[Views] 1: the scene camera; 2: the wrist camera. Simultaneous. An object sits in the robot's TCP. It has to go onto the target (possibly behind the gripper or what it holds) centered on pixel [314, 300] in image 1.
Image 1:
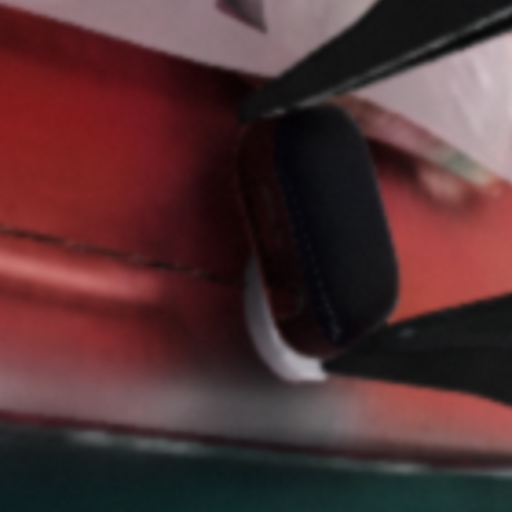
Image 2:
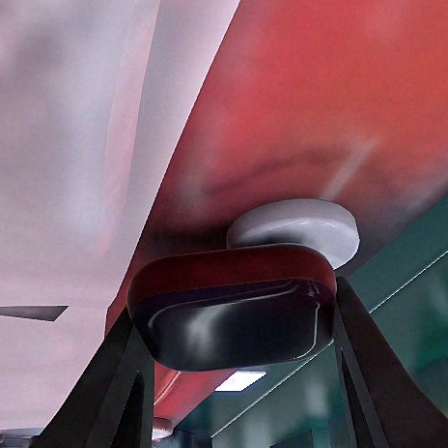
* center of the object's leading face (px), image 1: [294, 232]
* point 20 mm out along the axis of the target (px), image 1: [401, 286]
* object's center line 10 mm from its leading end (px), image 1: [341, 221]
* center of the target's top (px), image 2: [293, 254]
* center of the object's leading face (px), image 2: [235, 288]
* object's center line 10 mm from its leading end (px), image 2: [237, 329]
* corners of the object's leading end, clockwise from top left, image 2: [129, 254], [321, 232], [319, 315], [166, 332]
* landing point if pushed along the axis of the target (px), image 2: [234, 272]
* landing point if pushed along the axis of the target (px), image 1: [278, 235]

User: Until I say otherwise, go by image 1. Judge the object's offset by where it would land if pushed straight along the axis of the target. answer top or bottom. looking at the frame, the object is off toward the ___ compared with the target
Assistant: top

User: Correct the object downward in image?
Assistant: Yes

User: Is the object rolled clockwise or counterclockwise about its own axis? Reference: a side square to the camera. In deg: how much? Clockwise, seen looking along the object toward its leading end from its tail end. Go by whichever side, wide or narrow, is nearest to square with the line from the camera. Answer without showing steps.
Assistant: 5° counterclockwise

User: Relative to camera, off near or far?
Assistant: Near

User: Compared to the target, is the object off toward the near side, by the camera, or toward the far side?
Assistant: Toward the near side, 8 mm.

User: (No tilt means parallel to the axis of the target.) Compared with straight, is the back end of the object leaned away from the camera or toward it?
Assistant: Away from the camera

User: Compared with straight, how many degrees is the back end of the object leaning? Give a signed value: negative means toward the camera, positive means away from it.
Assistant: +7°

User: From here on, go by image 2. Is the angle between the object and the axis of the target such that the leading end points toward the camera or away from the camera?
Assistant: away

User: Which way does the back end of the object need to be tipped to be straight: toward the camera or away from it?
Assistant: The back end needs to be tipped away from the camera.
